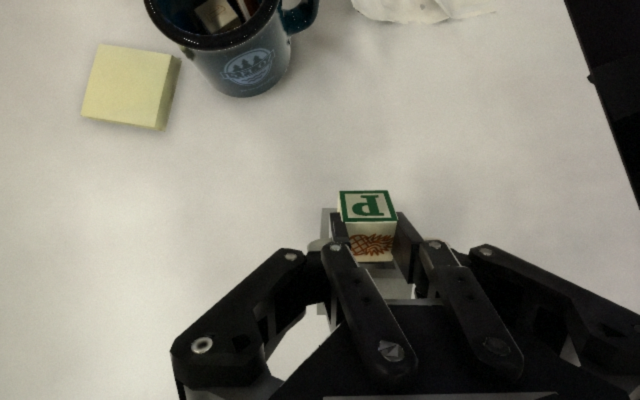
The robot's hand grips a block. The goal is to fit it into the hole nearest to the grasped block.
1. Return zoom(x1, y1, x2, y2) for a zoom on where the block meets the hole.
zoom(280, 160, 420, 300)
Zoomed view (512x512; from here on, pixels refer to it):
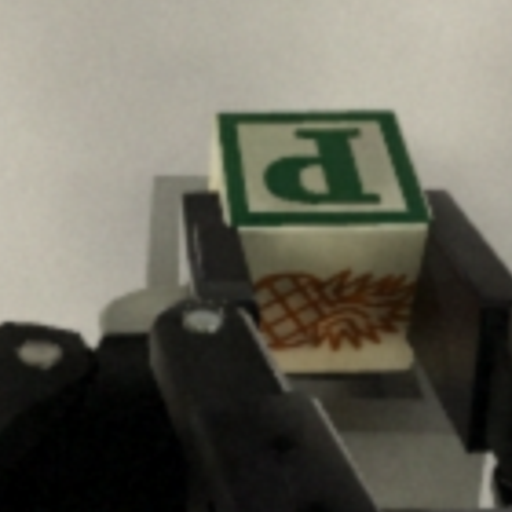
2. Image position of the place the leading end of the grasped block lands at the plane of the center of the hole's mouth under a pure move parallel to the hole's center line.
(299, 346)
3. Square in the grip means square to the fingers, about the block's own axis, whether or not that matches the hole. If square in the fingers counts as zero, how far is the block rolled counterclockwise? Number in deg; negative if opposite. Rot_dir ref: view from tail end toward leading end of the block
-1
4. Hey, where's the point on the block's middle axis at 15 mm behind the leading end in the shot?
(309, 238)
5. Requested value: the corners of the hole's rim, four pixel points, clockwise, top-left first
(203, 292), (388, 296), (424, 400), (206, 395)
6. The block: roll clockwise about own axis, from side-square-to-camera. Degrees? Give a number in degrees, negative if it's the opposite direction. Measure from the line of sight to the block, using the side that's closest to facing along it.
-12
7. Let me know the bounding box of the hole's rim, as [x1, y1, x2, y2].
[203, 292, 424, 400]
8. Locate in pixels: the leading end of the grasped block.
(302, 308)
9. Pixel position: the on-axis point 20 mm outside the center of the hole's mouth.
(311, 233)
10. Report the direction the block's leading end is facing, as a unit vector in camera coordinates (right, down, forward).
[0.00, 0.81, 0.58]
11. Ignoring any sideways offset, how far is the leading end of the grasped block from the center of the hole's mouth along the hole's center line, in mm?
7.2 mm
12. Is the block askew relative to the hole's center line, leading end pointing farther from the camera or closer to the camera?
farther
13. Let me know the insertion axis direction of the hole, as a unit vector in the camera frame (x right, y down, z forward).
[0.00, 0.94, 0.35]
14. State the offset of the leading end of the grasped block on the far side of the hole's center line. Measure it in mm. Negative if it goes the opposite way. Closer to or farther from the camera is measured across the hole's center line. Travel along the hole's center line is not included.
-1.7
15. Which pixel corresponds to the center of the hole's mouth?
(304, 341)
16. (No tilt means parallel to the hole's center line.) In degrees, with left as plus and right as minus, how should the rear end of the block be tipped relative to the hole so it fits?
+2°
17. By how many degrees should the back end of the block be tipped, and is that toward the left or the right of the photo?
2°, toward the left.
